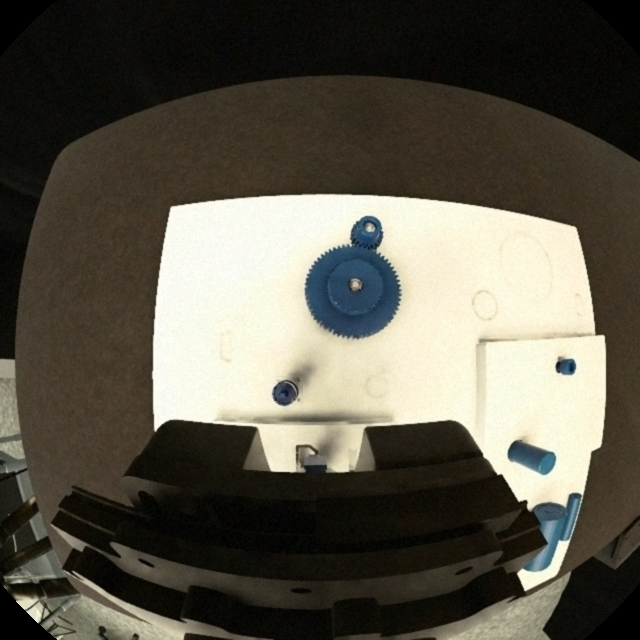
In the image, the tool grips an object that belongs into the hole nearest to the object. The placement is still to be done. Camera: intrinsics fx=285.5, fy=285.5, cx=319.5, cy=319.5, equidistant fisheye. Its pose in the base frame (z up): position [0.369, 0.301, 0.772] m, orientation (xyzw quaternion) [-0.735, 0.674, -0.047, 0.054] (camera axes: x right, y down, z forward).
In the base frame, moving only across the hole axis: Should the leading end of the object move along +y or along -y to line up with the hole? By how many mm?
+y, 6 mm
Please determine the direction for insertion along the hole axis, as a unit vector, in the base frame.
[0.00, 0.00, -1.00]
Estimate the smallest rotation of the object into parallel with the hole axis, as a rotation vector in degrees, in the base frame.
[-1, -2, 0]
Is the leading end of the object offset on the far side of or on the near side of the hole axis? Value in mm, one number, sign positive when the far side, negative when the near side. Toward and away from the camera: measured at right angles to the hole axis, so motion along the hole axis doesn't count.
1
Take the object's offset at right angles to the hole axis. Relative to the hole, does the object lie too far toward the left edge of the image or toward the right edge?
It lies too far toward the right edge.
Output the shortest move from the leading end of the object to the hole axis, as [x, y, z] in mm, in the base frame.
[1.3, 5.9, 0.0]
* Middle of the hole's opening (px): [307, 461]
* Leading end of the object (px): [316, 467]
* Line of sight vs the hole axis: 20°
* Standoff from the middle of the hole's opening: 7 mm
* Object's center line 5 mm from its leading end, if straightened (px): [316, 470]
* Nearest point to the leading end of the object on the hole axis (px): [306, 464]
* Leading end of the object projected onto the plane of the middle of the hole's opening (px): [316, 463]
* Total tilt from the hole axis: 2°
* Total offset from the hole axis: 6 mm
